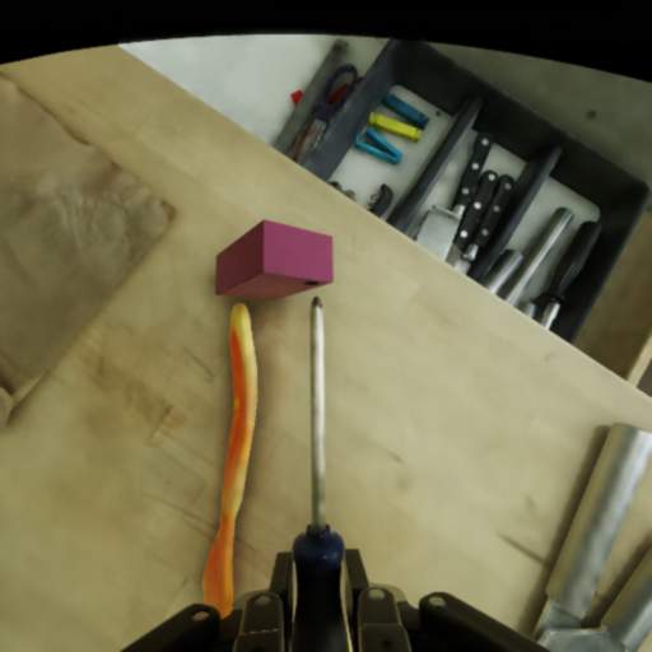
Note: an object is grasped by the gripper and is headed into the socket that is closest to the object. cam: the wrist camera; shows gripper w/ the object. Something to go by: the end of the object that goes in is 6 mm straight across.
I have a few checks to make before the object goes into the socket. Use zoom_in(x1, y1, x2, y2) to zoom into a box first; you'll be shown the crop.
zoom_in(260, 250, 390, 380)
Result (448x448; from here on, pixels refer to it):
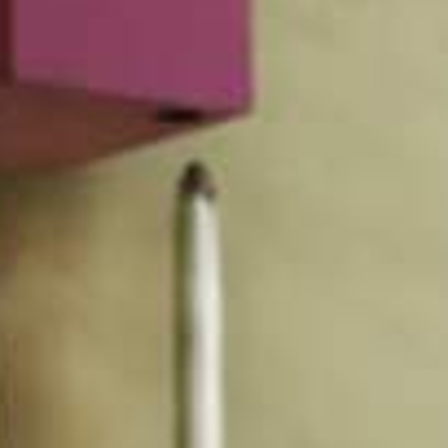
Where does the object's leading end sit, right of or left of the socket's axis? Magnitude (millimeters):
Right, 2 mm
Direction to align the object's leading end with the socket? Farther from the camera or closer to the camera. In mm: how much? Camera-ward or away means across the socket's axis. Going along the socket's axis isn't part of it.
Can't tell exactly from this view: probably between 1 mm closer and 11 mm farther. A closer look or another angle would help.
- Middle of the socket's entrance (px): (179, 116)
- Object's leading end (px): (195, 161)
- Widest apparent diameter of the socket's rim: 53 px
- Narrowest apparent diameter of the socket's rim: 11 px
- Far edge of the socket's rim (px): (179, 122)
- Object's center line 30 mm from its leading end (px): (198, 396)
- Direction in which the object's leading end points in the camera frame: [-0.01, -1.00, 0.09]
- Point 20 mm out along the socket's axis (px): (180, 268)
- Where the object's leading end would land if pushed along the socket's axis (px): (195, 112)
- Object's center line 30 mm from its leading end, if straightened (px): (197, 396)
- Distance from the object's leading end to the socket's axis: 3 mm
